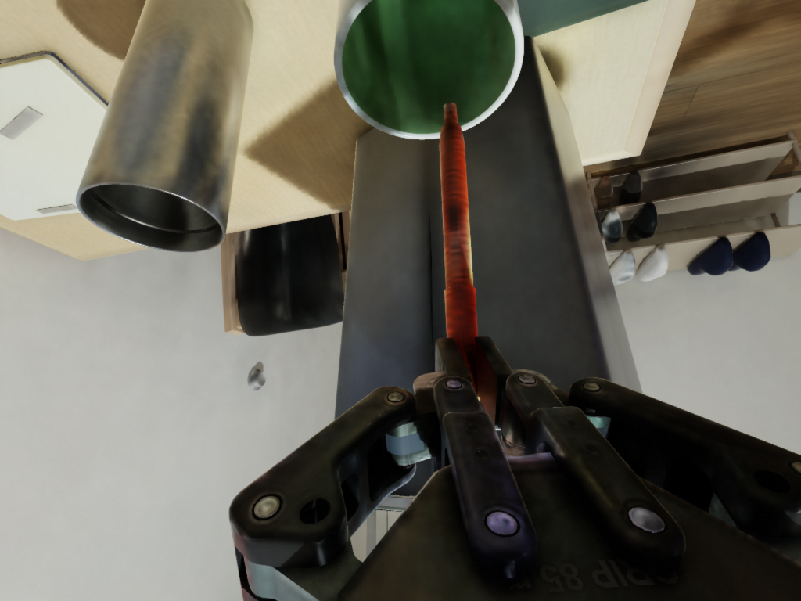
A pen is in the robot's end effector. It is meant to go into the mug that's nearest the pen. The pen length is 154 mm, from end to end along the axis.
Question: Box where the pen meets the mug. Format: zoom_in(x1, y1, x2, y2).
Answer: zoom_in(250, 0, 620, 370)
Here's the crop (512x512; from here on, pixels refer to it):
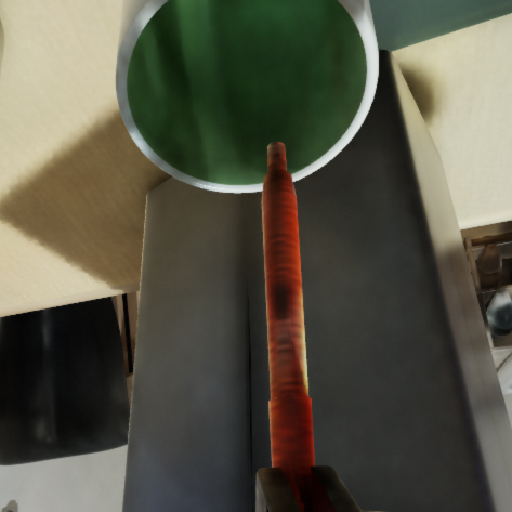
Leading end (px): [276, 147]
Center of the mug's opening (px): [245, 101]
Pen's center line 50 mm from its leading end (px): [282, 277]
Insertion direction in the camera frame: [-0.01, -0.94, 0.35]
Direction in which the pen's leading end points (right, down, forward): [-0.02, -0.98, 0.22]
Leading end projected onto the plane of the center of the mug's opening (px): [275, 139]

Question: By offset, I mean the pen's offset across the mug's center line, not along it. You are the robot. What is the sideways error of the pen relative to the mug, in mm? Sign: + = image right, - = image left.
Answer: +9.4 mm

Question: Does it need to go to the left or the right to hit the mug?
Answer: left

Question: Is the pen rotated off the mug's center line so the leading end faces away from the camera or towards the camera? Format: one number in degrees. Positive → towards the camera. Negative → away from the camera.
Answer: 8

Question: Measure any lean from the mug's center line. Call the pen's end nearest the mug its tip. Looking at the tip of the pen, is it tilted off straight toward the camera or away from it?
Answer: Toward

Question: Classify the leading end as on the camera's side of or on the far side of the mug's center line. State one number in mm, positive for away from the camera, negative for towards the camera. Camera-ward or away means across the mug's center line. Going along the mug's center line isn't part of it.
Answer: 17.1

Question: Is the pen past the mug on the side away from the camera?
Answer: Yes
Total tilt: 8°
